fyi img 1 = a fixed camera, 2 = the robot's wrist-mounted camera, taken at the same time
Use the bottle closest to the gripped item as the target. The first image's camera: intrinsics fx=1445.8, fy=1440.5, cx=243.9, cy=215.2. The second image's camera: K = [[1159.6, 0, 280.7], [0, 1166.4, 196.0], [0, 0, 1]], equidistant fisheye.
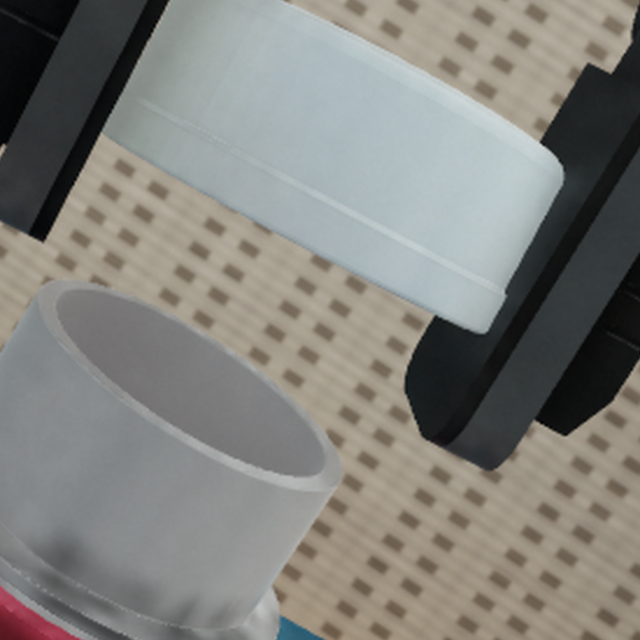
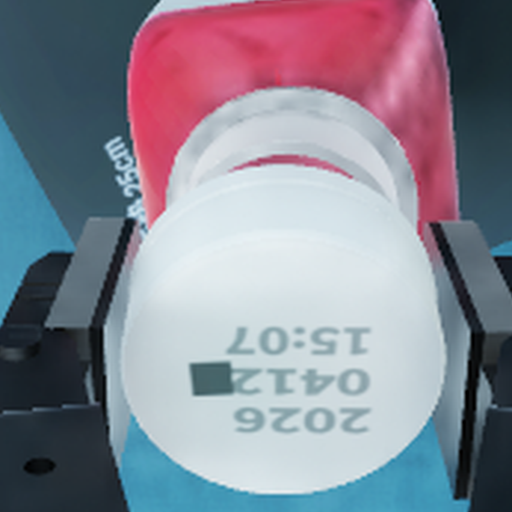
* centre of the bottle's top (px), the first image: (194, 377)
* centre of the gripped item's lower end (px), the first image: (290, 231)
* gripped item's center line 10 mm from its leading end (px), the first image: (341, 136)
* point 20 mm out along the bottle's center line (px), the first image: (307, 203)
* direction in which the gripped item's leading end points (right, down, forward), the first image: [-0.47, 0.88, 0.04]
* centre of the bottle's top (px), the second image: (287, 253)
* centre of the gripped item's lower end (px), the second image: (281, 300)
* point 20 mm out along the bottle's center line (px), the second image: (281, 313)
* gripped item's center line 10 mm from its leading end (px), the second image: (282, 345)
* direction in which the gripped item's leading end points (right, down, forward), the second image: [-0.01, -0.48, 0.88]
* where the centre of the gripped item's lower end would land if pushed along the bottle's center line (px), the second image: (287, 250)
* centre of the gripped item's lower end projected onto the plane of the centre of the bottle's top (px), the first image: (194, 379)
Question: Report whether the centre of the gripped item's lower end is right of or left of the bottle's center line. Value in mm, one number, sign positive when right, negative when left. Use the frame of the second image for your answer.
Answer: -0.1
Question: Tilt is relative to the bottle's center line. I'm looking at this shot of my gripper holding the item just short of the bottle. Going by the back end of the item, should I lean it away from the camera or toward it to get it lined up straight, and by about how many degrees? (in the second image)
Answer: Toward the camera, 7.9°
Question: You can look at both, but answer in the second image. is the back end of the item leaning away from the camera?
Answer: yes
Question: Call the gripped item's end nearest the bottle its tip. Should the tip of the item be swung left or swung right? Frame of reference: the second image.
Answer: It should be swung right.
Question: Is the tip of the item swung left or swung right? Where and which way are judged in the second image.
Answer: It's swung left.
